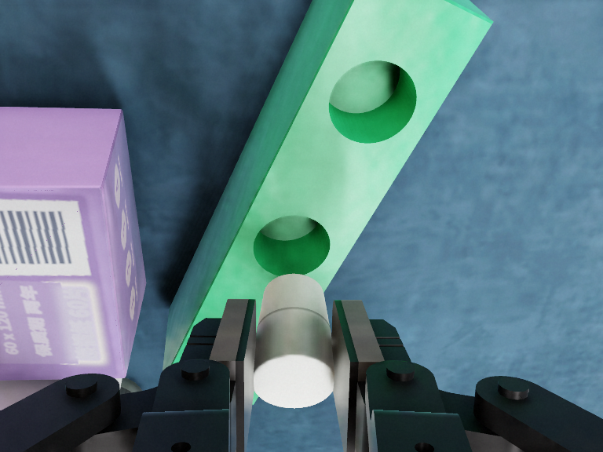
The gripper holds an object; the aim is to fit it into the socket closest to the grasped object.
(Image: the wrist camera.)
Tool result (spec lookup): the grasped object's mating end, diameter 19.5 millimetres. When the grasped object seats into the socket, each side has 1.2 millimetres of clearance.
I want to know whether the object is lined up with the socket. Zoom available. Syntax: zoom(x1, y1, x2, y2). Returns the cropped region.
zoom(230, 170, 480, 420)
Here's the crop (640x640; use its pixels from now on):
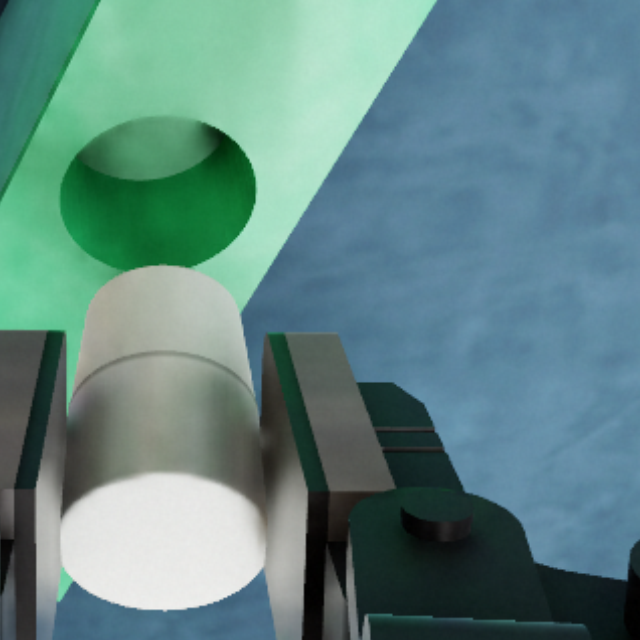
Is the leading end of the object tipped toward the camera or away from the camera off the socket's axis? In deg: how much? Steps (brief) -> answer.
If it were straight, the object would be seen about 42° from end-on
It's seen about 45° from end-on
Its back end leans 45 - 42 = 3° away from the camera, so its leading end points toward the camera
So: toward, 3 degrees
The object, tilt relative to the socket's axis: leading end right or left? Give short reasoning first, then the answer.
Leading end at [163, 319]
30 mm back along its center line: [163, 547]
If it were straight, that would be at [192, 535]
The difference has a component of 30.6 px left
At about 10.76 px/mm, that's 30.6 / 10.76 = 2.8 mm
Its back end leans asin(2.8 / 30) = 5° that way, so its leading end points right
So: right
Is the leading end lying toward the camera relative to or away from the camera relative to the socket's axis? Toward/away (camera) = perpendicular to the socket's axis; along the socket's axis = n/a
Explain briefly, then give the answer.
Leading end at [163, 319], socket at [158, 197]
Gap along the axis ≈ 11.2 mm
Pushed straight in, it lands at [154, 254]
Its miss has a component of 55.4 px away from the camera
Scale that way ≈ 6.97 px/mm
Offset = 55.4 / 6.97 = 7.9 mm
So: away
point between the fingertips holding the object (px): [165, 456]
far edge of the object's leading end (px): [171, 373]
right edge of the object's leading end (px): [240, 314]
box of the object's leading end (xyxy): [85, 262, 240, 374]
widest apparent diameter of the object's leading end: 156 px
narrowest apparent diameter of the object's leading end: 111 px
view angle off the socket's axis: 38 degrees
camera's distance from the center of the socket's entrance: 17.7 cm
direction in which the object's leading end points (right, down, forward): [-0.01, -0.62, 0.79]
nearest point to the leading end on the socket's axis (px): [168, 262]
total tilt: 6 degrees
